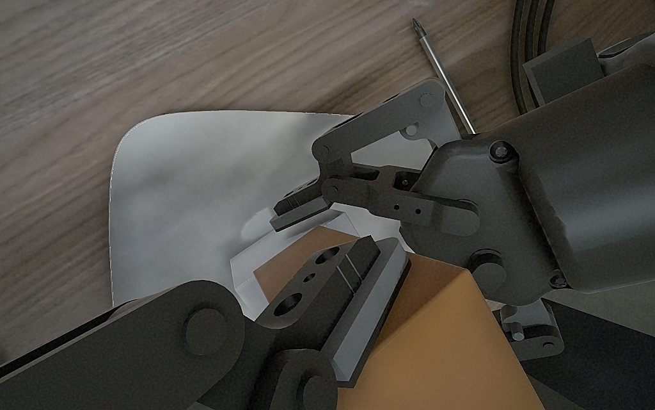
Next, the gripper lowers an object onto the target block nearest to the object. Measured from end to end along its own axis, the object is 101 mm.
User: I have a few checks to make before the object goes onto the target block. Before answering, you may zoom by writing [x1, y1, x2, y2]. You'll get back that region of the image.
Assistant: [160, 10, 560, 410]
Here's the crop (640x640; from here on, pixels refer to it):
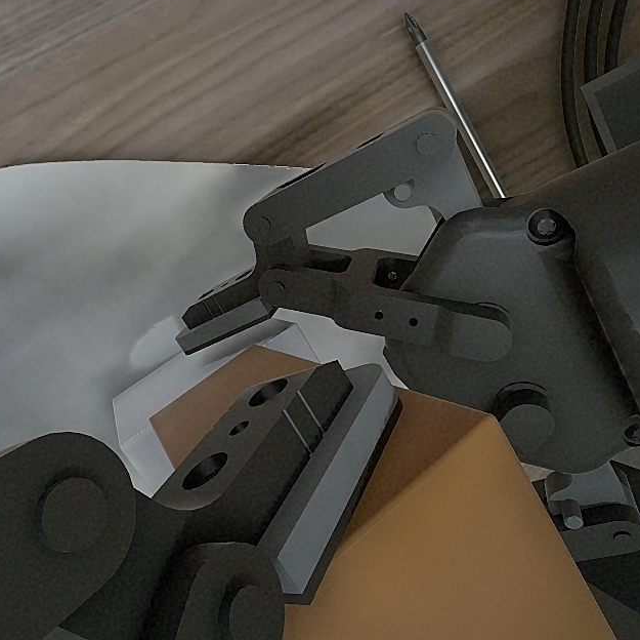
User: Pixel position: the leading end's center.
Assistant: (251, 452)
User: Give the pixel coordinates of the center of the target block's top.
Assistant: (265, 463)
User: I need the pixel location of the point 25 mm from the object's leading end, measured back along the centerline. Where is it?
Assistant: (279, 479)
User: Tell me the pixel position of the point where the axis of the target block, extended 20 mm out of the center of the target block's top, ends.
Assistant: (287, 486)
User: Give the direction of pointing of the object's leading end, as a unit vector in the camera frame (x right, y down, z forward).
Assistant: [-0.32, -0.03, 0.95]
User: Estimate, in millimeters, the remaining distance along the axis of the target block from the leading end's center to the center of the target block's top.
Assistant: 7.5 mm
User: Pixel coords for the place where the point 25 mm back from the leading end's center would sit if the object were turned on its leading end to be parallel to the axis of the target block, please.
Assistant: (278, 482)
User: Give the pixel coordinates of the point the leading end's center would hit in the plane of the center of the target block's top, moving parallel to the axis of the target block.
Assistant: (244, 445)
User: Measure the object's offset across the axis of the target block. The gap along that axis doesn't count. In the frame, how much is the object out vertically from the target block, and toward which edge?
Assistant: 6.6 mm, toward the top edge
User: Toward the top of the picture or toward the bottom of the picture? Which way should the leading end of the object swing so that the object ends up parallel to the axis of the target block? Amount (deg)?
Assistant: 2 degrees up
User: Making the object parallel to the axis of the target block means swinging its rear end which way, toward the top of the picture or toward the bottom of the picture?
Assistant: down
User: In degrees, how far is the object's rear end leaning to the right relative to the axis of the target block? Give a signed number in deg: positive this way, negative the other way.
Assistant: 1
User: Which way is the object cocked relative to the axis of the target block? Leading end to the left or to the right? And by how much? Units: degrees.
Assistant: 1 degree left
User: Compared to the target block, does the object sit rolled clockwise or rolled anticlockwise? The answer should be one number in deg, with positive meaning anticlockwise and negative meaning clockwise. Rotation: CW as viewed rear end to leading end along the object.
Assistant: 0
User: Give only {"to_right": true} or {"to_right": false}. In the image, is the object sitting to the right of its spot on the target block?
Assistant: {"to_right": false}
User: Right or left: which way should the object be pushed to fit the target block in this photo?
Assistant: It should be pushed to the right.
